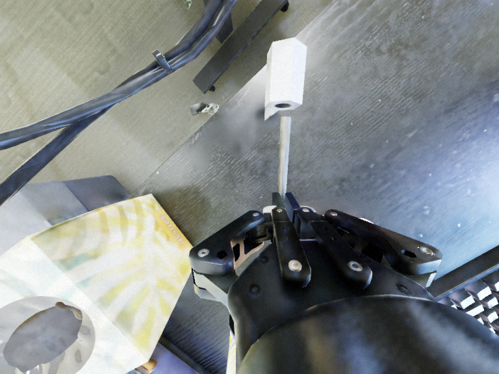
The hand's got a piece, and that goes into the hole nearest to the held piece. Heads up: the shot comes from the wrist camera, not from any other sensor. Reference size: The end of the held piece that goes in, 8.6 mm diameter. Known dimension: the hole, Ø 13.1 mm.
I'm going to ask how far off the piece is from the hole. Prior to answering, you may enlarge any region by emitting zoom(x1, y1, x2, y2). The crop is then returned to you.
zoom(250, 100, 350, 200)
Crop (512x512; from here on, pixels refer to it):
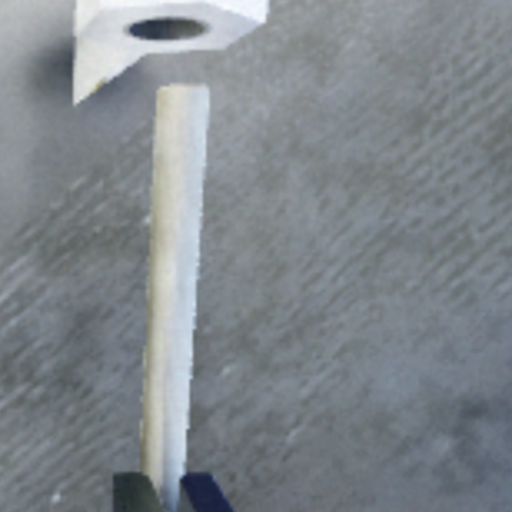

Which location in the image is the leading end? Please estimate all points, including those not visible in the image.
(183, 86)

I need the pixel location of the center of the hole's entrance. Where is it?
(166, 29)

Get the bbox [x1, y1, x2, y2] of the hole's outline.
[128, 18, 205, 40]

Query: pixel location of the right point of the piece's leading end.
(209, 85)

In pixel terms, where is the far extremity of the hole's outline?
(166, 40)

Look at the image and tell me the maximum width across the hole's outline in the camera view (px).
77 px

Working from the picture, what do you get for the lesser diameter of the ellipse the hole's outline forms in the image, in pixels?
22 px

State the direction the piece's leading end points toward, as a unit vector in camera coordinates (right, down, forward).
[-0.01, -0.94, -0.35]

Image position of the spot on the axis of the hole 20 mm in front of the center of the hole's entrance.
(158, 151)

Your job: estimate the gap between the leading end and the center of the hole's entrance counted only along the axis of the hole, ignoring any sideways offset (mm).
10.2 mm

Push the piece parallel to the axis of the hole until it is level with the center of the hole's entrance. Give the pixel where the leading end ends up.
(187, 21)

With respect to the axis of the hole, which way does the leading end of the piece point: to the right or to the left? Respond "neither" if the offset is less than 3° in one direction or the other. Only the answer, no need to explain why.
neither

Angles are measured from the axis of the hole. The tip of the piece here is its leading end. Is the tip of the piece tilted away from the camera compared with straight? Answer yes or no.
no

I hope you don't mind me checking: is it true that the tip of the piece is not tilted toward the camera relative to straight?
No

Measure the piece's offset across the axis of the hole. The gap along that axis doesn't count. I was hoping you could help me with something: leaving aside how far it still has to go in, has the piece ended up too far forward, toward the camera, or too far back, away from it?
forward
